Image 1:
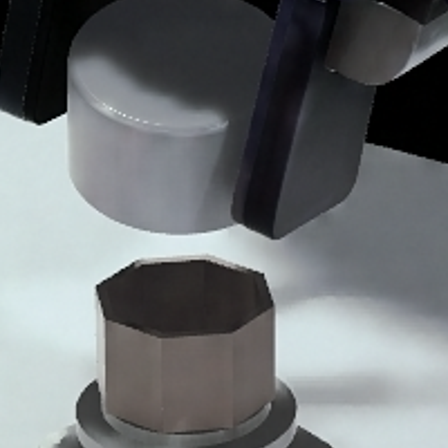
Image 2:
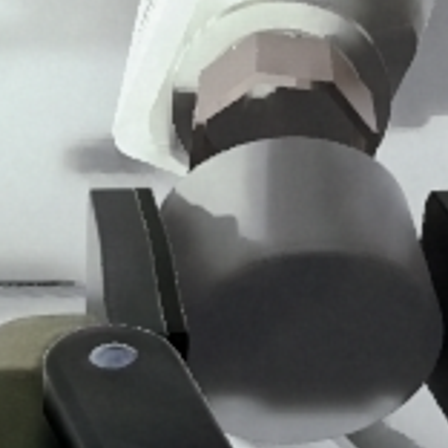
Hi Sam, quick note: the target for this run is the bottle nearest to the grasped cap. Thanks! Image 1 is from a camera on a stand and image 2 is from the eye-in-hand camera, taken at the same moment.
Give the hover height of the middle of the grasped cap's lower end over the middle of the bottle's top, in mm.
20.6 mm

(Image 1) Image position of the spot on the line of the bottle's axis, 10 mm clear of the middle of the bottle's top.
(182, 229)

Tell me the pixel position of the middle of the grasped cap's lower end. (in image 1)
(179, 157)

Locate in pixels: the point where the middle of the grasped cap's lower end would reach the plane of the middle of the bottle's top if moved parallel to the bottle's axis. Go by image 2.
(277, 159)

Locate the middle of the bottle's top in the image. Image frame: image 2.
(281, 161)

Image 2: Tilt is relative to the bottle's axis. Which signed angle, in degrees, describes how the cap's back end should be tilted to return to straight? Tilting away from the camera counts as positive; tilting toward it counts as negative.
-13°

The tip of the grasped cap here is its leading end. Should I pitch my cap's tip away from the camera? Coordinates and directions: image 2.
Yes.

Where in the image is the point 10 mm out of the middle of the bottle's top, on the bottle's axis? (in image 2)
(281, 198)

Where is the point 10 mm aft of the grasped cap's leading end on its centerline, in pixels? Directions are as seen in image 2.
(293, 302)

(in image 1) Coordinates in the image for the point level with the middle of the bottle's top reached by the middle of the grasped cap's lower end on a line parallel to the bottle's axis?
(182, 293)

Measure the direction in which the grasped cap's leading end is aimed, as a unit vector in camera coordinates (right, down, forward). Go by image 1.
[0.03, 0.74, 0.67]

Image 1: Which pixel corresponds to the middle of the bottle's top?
(183, 295)

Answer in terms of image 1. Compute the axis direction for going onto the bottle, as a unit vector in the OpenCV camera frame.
[0.04, 0.89, 0.45]

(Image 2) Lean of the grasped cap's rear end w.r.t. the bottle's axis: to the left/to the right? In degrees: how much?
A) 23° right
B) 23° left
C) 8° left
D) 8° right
D

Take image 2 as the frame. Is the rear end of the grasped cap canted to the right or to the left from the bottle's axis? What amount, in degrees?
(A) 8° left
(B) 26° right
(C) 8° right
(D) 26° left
C

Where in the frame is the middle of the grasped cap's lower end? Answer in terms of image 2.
(279, 240)
